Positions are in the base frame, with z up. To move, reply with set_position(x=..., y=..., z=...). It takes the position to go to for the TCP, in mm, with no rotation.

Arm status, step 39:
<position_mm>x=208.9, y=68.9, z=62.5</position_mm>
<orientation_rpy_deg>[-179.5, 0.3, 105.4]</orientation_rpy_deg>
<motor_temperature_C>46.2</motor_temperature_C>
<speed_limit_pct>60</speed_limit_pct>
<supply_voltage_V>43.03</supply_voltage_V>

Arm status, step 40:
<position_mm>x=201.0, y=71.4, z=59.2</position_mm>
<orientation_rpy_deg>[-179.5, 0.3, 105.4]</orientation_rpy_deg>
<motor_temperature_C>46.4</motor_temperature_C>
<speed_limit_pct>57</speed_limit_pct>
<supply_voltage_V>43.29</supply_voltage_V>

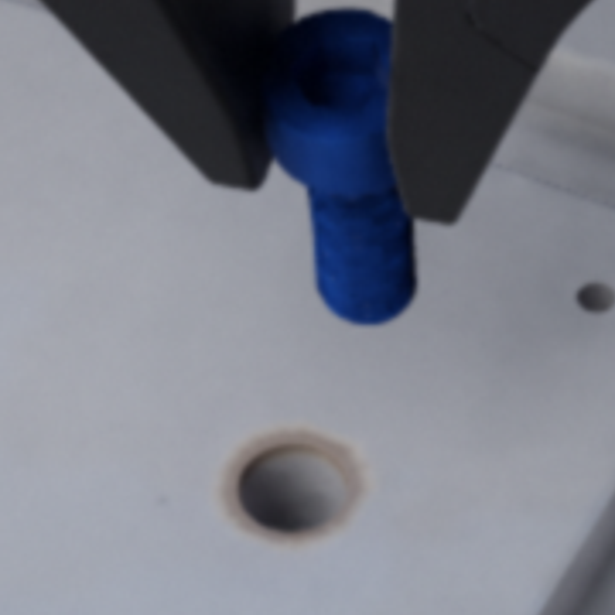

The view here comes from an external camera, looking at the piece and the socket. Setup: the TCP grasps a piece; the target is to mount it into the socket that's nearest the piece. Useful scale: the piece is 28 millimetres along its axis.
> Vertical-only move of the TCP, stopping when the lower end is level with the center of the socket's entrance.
set_position(x=201.0, y=71.4, z=31.8)
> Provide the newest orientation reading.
[-179.5, 0.3, 105.4]
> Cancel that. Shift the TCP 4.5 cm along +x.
set_position(x=246.0, y=71.4, z=59.2)
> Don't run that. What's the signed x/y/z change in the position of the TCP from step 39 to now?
x=-7.9, y=2.5, z=-3.3
